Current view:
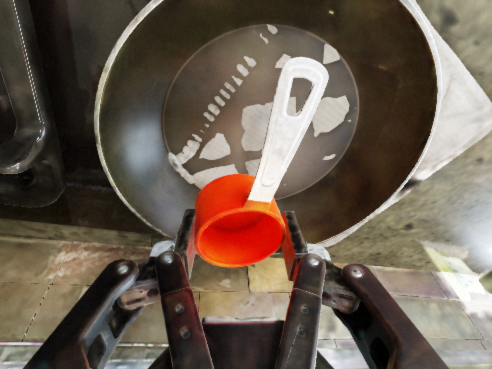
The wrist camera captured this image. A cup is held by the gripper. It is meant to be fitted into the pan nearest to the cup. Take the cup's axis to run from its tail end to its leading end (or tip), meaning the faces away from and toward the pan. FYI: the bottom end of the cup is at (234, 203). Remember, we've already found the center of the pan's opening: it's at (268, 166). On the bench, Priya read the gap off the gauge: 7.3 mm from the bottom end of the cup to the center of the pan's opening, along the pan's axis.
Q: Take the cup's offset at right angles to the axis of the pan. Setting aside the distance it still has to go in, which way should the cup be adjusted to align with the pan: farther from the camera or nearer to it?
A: Nearer
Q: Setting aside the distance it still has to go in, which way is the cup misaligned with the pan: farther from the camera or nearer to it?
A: Farther
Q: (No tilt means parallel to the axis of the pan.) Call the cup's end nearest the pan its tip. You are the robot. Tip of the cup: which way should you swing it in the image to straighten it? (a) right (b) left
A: a
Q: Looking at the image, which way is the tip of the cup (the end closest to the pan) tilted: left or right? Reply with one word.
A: left
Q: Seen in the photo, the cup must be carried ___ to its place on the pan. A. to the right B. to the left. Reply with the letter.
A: A
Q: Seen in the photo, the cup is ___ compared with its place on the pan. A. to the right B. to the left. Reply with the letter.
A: B
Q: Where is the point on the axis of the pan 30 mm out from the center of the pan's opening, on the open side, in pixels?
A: (276, 199)
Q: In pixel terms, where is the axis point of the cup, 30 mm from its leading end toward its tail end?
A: (240, 238)
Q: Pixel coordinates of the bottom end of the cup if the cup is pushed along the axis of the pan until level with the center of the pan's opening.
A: (233, 195)
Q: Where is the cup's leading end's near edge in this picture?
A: (227, 173)
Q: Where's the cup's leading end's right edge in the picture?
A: (271, 195)
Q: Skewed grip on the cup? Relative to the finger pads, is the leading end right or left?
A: left
